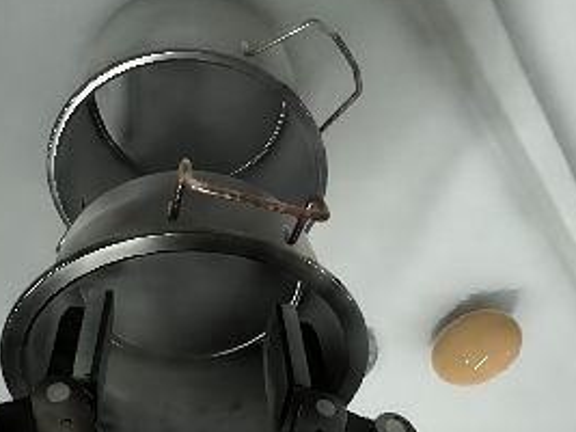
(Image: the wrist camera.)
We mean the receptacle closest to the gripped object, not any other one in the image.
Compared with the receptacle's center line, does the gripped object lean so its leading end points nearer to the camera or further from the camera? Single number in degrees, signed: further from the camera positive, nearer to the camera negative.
+5

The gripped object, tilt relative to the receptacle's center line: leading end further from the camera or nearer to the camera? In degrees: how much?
Further, 5°

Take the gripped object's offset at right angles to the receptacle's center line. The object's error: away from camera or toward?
Away from the camera.

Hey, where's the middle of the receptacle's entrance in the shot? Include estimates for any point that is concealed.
x=191, y=193

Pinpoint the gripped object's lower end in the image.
x=190, y=279

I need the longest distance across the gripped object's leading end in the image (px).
244 px

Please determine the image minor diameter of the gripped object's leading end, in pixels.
190 px

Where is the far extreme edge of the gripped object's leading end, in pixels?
x=190, y=359

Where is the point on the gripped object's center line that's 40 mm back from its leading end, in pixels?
x=191, y=367

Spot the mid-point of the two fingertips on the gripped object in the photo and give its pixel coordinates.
x=191, y=305

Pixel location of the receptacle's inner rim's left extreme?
x=59, y=190

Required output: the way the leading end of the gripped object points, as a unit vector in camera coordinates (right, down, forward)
[-0.08, -0.69, 0.72]

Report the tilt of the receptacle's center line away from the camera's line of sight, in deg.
35°

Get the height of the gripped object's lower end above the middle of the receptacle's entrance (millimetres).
24 mm

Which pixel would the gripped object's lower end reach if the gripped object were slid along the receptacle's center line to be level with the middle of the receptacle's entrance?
x=190, y=233

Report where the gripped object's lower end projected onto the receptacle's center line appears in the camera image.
x=191, y=238
